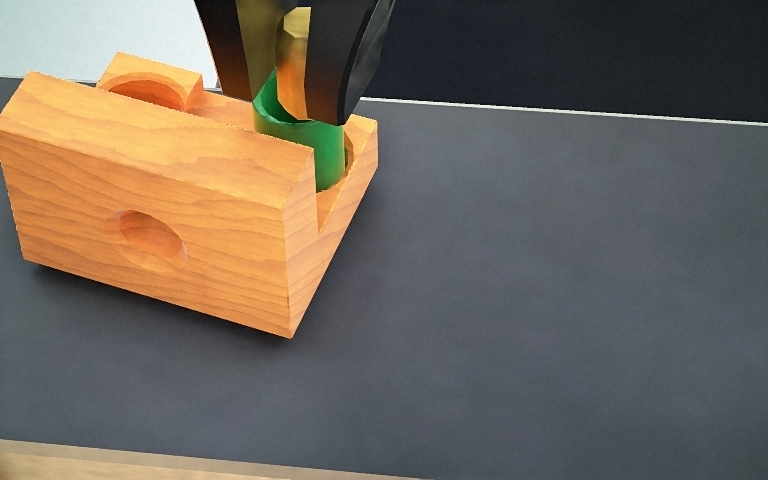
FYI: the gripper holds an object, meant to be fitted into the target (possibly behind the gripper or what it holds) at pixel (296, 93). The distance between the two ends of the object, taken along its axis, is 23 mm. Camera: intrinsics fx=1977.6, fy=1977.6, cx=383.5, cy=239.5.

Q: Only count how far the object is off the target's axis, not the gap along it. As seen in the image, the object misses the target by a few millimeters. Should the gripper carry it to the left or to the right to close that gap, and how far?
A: To the left, 2.0 mm
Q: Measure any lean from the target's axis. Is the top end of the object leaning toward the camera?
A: Yes
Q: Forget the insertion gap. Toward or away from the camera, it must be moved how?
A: Away from the camera
